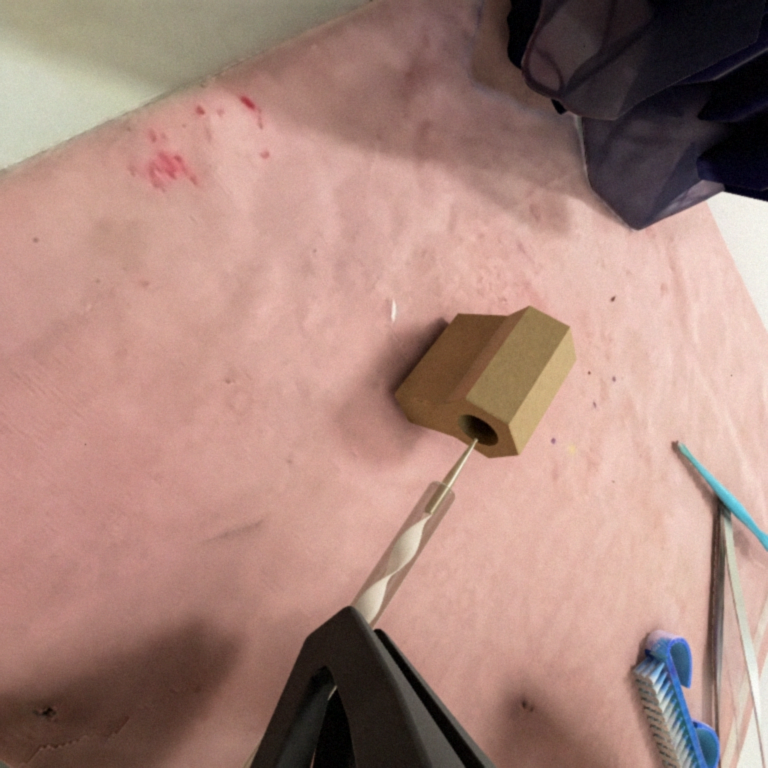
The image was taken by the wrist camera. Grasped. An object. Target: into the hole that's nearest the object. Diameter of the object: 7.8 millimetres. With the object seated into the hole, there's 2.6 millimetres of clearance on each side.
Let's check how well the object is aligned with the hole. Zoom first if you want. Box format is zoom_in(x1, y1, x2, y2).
zoom_in(390, 330, 560, 500)
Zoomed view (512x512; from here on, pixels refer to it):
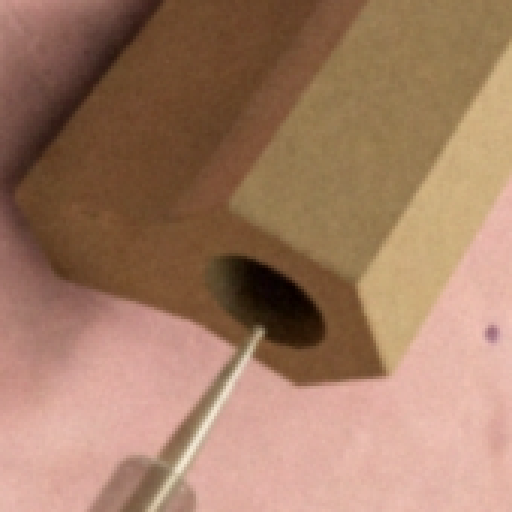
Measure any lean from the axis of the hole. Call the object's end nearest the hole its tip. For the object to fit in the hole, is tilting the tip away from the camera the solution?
Yes
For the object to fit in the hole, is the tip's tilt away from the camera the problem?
No
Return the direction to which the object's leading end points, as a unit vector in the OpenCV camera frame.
[0.57, -0.74, 0.36]
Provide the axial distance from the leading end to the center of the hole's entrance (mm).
4.9 mm
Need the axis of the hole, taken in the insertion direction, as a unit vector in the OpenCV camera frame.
[0.56, -0.70, 0.45]
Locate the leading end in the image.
(261, 326)
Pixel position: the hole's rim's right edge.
(323, 340)
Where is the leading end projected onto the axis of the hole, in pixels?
(238, 341)
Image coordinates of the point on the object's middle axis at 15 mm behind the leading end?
(174, 460)
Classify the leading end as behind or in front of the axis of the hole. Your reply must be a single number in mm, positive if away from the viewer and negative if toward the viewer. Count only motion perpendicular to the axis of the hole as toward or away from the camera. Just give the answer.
-5.0
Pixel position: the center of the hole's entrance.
(263, 302)
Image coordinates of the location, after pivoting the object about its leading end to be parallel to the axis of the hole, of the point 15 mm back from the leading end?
(176, 455)
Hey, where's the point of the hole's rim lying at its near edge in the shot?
(282, 273)
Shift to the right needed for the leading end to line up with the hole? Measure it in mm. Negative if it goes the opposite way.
-1.0
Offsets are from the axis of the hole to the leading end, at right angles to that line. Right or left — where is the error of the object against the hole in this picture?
Right
